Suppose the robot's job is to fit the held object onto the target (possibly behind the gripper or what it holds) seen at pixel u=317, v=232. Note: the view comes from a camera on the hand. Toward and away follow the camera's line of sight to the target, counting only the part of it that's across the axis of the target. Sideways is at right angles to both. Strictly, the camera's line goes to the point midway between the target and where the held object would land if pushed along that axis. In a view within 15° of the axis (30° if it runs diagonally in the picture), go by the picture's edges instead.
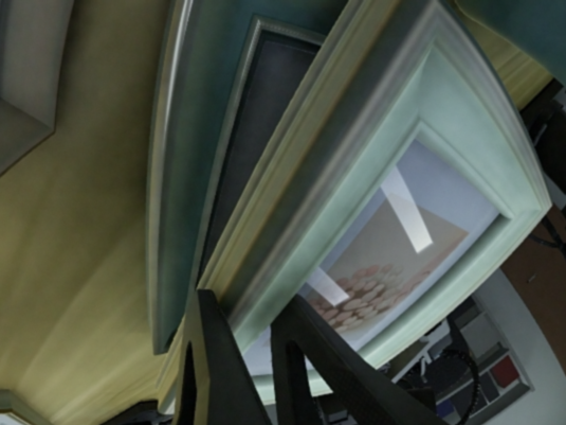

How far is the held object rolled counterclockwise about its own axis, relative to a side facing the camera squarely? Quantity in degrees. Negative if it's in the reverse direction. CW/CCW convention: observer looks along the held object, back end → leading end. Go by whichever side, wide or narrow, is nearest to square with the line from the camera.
35

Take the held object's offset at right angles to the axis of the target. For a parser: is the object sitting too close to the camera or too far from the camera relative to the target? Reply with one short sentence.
It is too far from the camera.

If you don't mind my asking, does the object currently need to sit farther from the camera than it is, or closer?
closer

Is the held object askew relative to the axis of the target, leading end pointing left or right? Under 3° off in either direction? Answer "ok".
right

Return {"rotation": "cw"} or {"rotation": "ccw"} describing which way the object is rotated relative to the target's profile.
{"rotation": "cw"}

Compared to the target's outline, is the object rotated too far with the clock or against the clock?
with

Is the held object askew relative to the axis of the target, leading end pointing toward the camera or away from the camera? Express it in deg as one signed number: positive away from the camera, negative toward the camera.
11

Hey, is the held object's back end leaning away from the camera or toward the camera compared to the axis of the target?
toward

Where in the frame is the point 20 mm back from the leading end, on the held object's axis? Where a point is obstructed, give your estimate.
(371, 328)

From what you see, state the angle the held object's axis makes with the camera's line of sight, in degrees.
64°

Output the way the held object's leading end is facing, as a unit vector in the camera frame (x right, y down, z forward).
[-0.26, -0.72, 0.65]

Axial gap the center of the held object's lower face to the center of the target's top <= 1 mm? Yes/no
no

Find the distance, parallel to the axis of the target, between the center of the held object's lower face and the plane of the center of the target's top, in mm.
26.2 mm

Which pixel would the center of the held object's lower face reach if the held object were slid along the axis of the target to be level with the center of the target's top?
(324, 248)
